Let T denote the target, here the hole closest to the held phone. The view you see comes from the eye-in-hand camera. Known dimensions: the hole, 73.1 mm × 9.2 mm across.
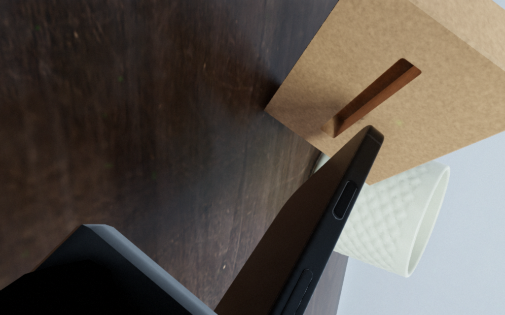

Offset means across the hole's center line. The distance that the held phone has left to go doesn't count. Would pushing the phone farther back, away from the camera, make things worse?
Yes
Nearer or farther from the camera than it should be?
farther
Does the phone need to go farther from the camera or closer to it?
Closer to the camera, by 25.0 mm.
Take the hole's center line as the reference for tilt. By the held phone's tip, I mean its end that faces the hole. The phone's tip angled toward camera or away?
away
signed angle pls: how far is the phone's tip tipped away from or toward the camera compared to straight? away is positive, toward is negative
+24°
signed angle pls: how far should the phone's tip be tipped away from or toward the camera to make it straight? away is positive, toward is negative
-24°
